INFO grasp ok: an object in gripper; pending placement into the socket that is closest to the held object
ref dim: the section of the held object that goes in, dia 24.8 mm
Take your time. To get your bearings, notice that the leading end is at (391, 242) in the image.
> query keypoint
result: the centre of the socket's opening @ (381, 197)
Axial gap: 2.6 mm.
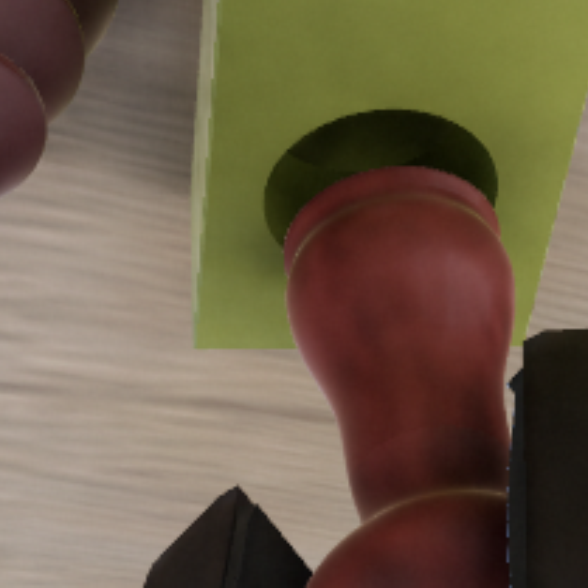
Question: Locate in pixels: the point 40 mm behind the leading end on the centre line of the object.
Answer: (447, 562)
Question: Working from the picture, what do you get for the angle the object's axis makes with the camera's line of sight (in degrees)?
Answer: 46°
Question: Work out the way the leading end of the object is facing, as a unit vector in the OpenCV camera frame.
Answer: [-0.10, -0.55, 0.83]
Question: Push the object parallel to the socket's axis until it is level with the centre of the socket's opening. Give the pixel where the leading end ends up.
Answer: (388, 225)
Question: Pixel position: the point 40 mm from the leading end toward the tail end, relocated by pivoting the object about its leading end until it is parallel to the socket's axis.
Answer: (444, 569)
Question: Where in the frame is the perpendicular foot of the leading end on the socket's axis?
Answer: (383, 214)
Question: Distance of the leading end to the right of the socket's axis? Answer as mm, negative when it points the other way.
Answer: 0.3
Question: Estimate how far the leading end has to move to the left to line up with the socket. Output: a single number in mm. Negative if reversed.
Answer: 0.3
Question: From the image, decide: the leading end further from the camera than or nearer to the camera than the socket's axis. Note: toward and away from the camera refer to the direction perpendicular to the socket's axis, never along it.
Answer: further
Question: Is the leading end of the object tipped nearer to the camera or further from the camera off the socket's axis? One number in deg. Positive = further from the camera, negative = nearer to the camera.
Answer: 1
